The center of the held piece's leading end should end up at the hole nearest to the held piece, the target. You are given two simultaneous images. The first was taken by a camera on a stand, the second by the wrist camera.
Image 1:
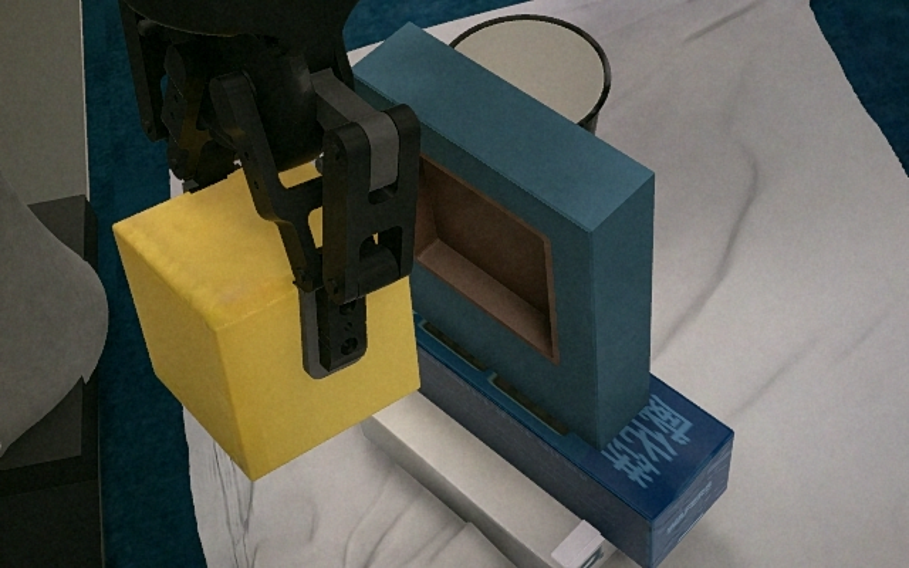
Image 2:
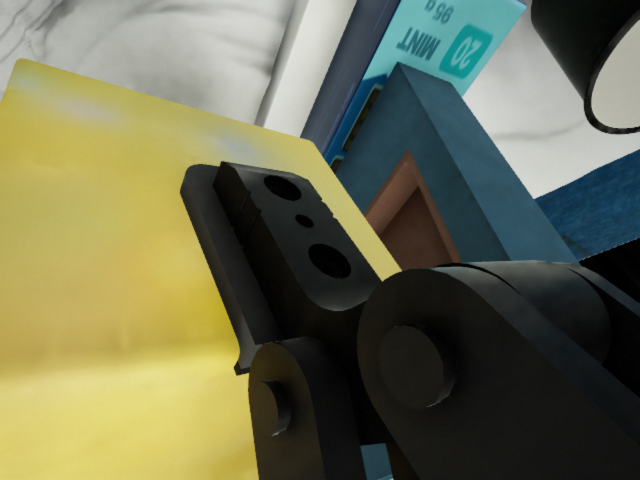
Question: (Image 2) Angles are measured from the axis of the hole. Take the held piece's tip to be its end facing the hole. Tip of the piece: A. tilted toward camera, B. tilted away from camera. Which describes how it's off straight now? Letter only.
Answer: B
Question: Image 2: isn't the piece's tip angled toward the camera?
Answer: no
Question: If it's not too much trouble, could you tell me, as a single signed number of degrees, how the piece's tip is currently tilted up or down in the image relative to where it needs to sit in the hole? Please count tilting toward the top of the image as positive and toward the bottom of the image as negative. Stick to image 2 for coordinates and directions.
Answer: +5°
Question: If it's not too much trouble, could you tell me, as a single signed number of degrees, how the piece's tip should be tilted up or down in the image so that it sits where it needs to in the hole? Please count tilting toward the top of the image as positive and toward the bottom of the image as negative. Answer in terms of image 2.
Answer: -5°
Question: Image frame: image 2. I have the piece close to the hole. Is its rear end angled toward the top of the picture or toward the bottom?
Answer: Bottom
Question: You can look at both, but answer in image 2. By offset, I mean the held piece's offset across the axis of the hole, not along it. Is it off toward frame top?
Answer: No
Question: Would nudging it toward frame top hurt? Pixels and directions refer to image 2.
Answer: No
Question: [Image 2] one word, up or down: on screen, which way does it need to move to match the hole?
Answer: up
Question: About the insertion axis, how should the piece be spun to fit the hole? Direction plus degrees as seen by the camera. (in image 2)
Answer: CW 9°
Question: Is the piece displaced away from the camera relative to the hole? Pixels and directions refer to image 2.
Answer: No
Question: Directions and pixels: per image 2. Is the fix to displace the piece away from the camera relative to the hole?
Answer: Yes
